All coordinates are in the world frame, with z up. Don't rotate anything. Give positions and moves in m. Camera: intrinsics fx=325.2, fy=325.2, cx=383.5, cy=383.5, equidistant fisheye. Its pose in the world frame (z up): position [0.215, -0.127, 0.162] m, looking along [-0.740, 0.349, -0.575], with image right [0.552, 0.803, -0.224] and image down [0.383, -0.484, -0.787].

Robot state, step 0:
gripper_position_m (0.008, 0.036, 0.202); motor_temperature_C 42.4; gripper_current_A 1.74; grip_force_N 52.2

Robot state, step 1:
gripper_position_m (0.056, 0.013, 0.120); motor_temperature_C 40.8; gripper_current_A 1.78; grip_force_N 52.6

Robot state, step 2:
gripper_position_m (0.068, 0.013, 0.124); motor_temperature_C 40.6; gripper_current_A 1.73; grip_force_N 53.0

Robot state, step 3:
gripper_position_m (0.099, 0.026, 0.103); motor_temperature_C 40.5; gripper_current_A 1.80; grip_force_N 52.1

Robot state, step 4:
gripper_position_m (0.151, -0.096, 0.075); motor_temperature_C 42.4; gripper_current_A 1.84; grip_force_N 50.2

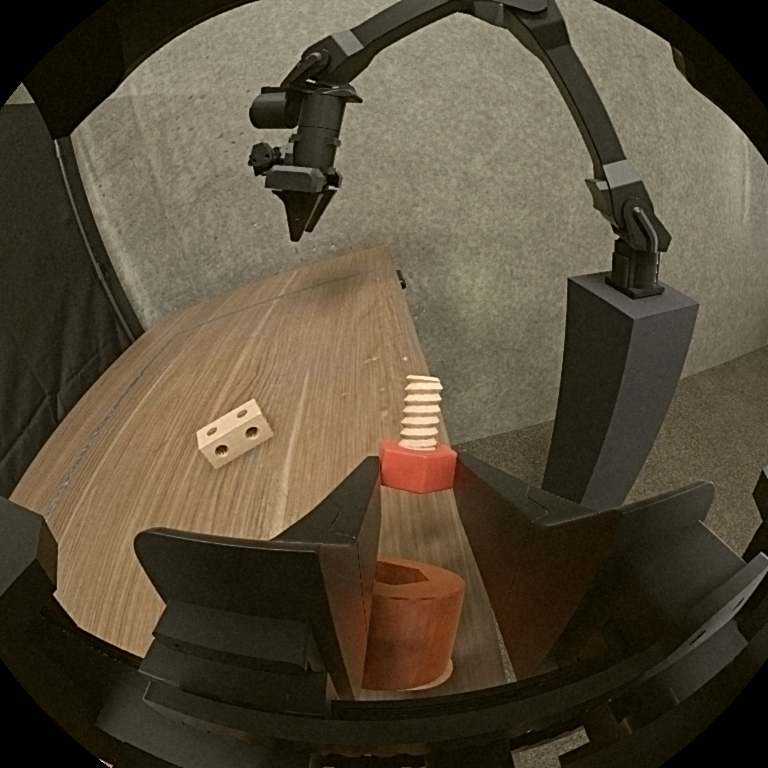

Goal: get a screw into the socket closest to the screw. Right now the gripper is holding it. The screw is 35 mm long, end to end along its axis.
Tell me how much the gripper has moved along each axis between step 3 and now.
(0.052, -0.122, -0.028)

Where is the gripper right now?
(0.151, -0.096, 0.075)
